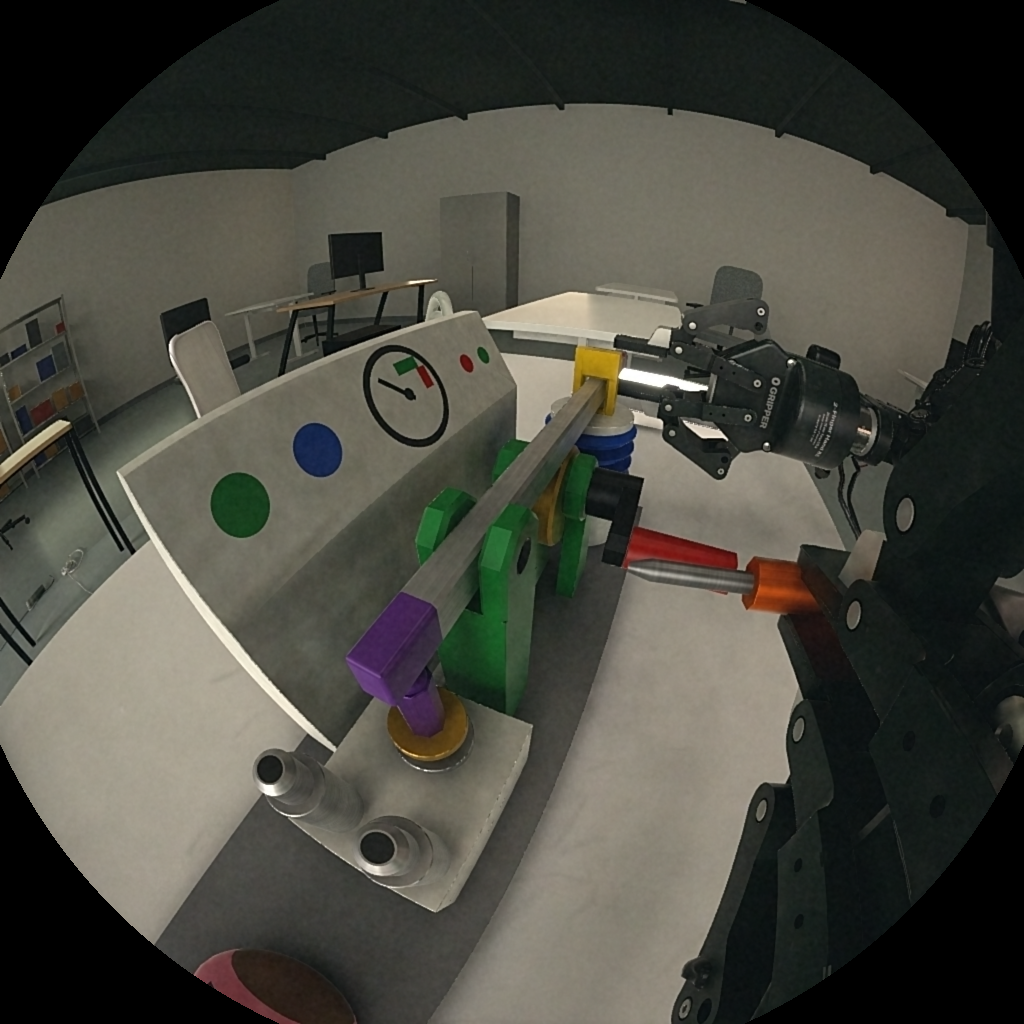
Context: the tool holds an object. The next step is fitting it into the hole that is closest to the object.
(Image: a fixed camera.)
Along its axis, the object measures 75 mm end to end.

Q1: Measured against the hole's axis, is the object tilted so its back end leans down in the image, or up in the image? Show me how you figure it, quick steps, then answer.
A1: Leading end at [627, 566]
50 mm back along its center line: [804, 589]
If it were straight, that would be at [801, 613]
The difference has a component of 23.8 px up in the image
At about 3.84 px/mm, that's 23.8 / 3.84 = 6.2 mm
Its back end leans asin(6.2 / 50) = 7° that way, so its leading end points down in the image
Final answer: up
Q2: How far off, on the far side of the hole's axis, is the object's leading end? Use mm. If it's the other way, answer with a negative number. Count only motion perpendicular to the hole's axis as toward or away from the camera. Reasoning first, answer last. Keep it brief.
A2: Leading end at [627, 566], hole at [524, 556]
Gap along the axis ≈ 26.5 mm
Pushed straight in, it lands at [530, 538]
Its miss has a component of 0.9 px away from the camera
Scale that way ≈ 0.95 px/mm
Offset = 0.9 / 0.95 = 0.9 mm
Final answer: +0.9
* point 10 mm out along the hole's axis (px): [560, 567]
